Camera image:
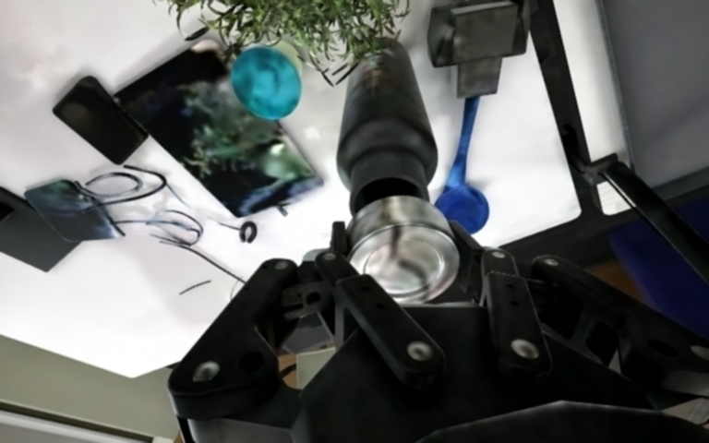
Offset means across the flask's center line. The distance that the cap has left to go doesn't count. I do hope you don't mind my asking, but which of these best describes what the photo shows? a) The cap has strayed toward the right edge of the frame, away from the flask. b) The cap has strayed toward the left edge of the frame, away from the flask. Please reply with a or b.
a
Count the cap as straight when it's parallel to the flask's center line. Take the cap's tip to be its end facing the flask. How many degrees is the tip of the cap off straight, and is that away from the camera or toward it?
7°, away from the camera
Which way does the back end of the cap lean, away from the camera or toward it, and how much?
Toward the camera, 7 degrees.
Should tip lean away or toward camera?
toward
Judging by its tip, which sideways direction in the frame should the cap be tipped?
Right
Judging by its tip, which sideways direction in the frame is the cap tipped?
Left
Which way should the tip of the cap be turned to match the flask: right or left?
Right
